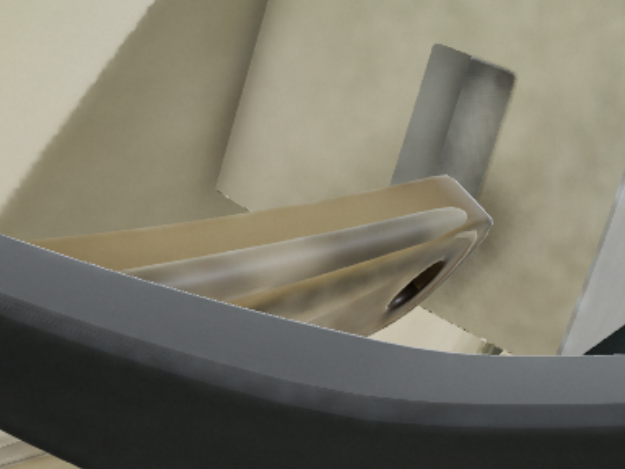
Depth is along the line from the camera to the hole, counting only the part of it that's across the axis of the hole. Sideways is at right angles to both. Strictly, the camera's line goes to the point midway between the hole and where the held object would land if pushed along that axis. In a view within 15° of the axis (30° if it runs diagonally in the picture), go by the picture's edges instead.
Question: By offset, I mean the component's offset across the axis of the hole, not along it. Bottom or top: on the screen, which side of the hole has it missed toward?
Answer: bottom
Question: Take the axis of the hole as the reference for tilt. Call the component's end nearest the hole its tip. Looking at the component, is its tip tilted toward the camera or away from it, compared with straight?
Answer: away
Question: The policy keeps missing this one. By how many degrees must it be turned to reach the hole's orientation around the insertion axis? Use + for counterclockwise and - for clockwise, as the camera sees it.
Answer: 23°
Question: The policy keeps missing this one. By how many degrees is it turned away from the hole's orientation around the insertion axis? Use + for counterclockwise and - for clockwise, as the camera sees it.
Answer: -23°
